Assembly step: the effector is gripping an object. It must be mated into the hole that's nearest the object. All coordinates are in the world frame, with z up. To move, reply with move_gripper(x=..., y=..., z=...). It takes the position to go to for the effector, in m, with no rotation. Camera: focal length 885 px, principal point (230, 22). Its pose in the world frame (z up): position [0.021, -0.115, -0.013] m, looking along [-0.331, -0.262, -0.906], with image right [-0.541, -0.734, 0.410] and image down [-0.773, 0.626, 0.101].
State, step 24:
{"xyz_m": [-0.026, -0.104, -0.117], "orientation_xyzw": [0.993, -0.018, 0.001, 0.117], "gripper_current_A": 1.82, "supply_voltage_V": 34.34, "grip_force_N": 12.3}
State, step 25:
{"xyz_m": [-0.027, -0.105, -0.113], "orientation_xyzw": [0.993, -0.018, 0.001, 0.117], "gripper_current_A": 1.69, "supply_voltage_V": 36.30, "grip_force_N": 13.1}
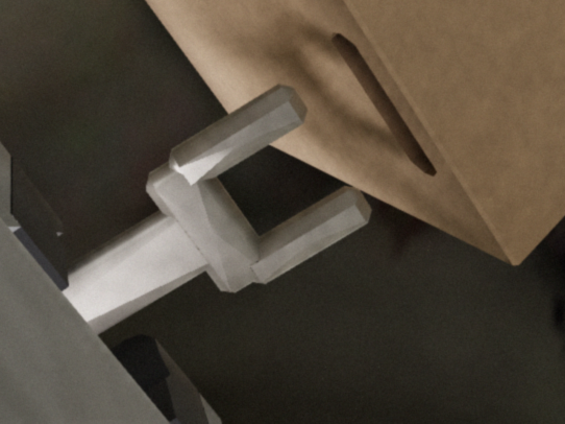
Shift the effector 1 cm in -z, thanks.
move_gripper(x=-0.027, y=-0.105, z=-0.123)
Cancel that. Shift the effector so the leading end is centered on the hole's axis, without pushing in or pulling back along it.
move_gripper(x=-0.027, y=-0.105, z=-0.113)
